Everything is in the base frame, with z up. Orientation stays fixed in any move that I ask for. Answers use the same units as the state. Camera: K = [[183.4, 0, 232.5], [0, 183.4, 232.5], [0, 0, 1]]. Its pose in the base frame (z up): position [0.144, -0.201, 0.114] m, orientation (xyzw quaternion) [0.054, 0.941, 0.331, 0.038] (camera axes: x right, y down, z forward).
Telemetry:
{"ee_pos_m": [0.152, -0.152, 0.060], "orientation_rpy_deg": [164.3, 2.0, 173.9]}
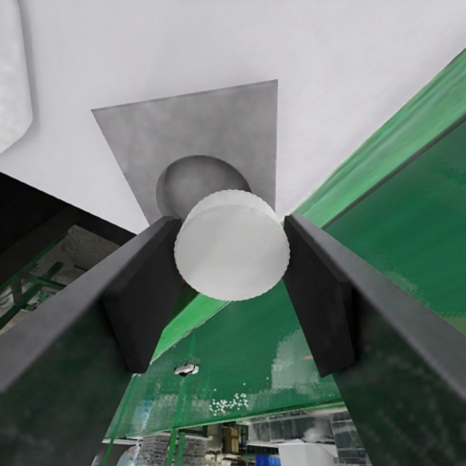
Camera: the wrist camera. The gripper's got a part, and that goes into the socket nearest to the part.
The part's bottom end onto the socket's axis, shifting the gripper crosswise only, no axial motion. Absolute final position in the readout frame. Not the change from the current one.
[0.164, -0.161, 0.060]
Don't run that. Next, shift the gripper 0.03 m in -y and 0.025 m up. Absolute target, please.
[0.152, -0.182, 0.085]
